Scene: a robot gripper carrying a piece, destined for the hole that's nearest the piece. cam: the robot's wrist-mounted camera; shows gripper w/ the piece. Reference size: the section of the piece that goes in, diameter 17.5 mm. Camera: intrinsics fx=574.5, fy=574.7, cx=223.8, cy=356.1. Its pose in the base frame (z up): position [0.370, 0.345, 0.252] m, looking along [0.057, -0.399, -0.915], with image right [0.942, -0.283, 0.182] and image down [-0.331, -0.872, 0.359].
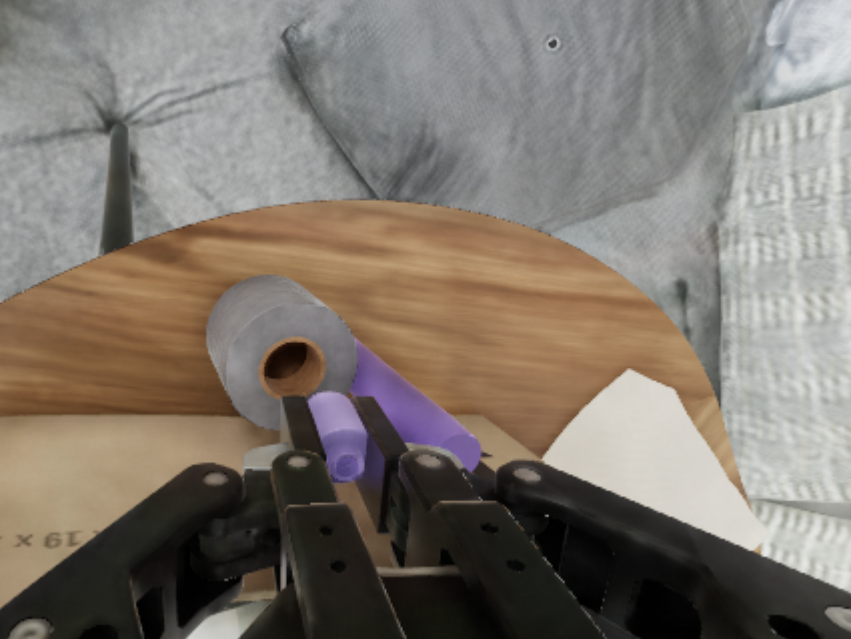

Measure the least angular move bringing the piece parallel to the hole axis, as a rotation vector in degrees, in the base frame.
[-2, 11, 0]
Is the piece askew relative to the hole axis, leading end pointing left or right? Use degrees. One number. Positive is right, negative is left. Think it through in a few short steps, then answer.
Leading end at (327, 413)
20 mm back along its center line: (340, 454)
If it were straight, that would be at (353, 448)
The difference has a component of 12.0 px left
At about 3.64 px/mm, that's 12.0 / 3.64 = 3.3 mm
Its rear end leans asin(3.3 / 20) = 9° that way, so its leading end points right
=> 9
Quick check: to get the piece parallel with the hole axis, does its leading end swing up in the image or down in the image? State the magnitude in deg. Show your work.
Leading end at (327, 413)
20 mm back along its center line: (340, 454)
If it were straight, that would be at (353, 448)
The difference has a component of 5.8 px down in the image
At about 3.34 px/mm, that's 5.8 / 3.34 = 1.7 mm
Its rear end leans asin(1.7 / 20) = 5° that way, so its leading end points up in the image
=> down, 5°
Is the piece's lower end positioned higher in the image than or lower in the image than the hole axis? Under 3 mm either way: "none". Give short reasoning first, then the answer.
Leading end at (327, 413), hole at (292, 369)
Gap along the axis ≈ 34.2 mm
Pushed straight in, it lands at (293, 369)
Its miss has a component of 0.1 px up in the image
Scale that way ≈ 2.66 px/mm
Offset = 0.1 / 2.66 = 0.0 mm
=> none
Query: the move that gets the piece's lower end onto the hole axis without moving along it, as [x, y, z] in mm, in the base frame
[-0.2, 0.0, 0.0]
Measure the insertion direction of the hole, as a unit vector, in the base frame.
[0.00, 0.00, -1.00]
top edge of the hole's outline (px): (294, 341)
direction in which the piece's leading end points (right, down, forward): [-0.02, -0.44, 0.90]
